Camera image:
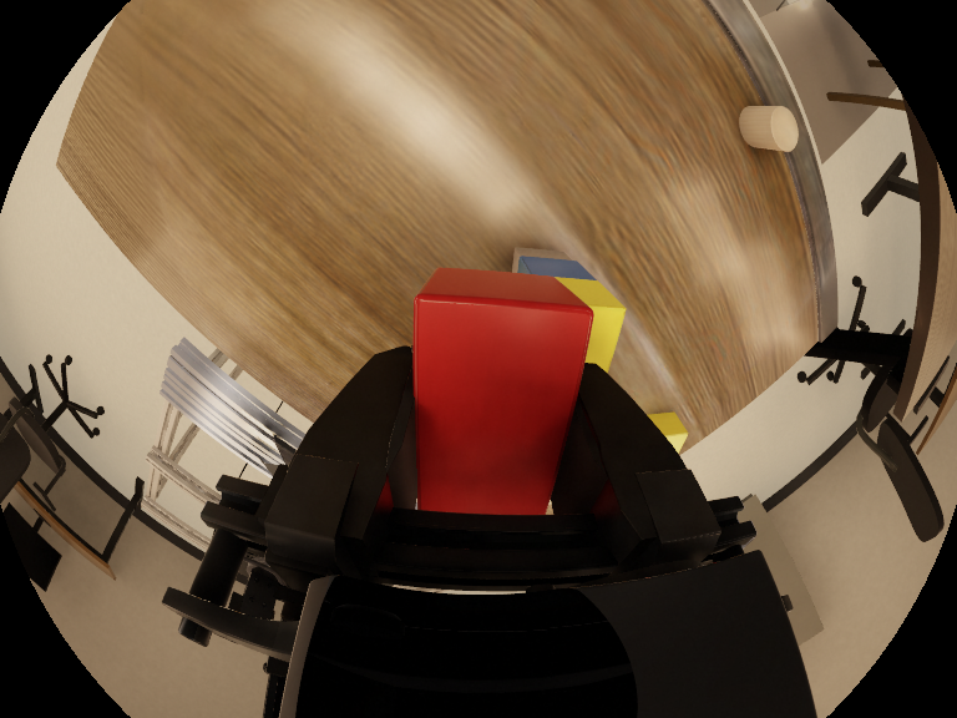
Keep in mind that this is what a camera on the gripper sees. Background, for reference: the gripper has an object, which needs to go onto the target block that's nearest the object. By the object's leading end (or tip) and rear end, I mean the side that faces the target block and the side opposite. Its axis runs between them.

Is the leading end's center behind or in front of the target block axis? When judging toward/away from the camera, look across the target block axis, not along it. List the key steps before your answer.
Leading end at (486, 381), target block at (572, 379)
Gap along the axis ≈ 23.9 mm
Pushed straight on, it lands at (481, 339)
Its miss has a component of 66.2 px toward the viewer
Scale that way ≈ 2.33 px/mm
Offset = 66.2 / 2.33 = 28.4 mm
=> in front
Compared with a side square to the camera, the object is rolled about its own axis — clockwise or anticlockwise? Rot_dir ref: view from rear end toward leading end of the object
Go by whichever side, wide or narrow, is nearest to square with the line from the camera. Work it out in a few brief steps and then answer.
Across its leading end, its midline runs from (431, 378) to (540, 384)
Square to the camera, that would run from (431, 384) to (541, 378)
So it's rolled about 8° clockwise
=> clockwise
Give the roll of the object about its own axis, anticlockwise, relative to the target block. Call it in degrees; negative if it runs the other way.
-1
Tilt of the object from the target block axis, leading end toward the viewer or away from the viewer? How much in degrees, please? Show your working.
If it were straight, the object would be seen about 37° from end-on
It's seen about 27° from end-on
Its rear end leans 37 - 27 = 10° toward the viewer, so its leading end points away from the viewer
=> 10° away
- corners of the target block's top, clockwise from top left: (547, 302), (628, 308), (588, 435), (522, 437)
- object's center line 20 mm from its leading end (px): (488, 422)
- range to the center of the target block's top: 13.1 cm
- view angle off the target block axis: 40°
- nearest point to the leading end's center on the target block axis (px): (590, 422)
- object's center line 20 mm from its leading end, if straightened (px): (492, 432)
